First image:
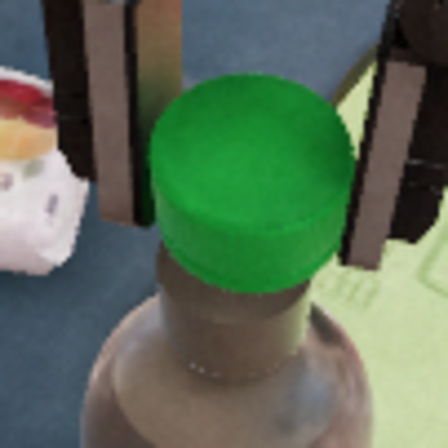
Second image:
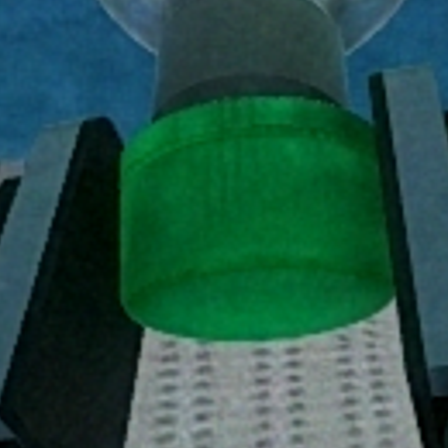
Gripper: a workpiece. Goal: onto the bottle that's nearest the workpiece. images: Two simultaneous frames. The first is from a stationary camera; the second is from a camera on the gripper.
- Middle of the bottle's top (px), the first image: (236, 261)
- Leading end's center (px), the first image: (254, 212)
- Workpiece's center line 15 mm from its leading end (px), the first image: (253, 156)
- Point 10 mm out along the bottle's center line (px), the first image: (237, 219)
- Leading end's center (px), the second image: (254, 159)
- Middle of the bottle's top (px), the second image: (251, 141)
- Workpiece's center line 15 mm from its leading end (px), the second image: (261, 285)
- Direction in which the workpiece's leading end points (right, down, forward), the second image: [-0.06, -0.87, 0.49]
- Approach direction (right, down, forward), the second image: [-0.02, -0.76, 0.64]
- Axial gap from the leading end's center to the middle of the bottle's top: 6.9 mm
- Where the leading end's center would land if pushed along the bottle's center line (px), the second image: (253, 114)
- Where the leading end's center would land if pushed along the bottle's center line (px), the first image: (253, 240)
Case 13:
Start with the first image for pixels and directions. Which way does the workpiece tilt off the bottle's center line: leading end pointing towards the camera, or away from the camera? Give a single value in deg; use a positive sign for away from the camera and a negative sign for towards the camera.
11
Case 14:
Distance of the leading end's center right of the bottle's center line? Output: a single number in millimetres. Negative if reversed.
2.6
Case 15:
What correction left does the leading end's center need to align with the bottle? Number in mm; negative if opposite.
2.6
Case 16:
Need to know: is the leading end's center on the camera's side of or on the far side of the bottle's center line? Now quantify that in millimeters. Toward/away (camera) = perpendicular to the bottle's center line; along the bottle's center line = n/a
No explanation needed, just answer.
Far side, 4.8 mm
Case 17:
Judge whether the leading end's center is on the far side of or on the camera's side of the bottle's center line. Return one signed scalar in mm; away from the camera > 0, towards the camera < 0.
4.8
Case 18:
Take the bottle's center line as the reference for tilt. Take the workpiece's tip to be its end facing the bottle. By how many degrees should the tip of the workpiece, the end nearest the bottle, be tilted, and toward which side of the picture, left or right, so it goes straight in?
2° to the left
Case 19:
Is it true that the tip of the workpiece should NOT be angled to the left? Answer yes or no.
no
